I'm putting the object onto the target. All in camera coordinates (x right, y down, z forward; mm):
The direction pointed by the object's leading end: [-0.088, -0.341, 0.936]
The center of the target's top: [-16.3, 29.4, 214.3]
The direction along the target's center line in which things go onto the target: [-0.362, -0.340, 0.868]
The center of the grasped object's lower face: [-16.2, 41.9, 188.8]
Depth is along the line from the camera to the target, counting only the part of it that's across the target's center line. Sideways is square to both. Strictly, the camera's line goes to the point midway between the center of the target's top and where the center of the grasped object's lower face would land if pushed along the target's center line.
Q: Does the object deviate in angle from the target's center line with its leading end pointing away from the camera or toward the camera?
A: away
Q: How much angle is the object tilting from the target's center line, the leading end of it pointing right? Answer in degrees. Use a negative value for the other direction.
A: 14.1
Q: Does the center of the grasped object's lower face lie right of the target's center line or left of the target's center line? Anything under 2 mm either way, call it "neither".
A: left
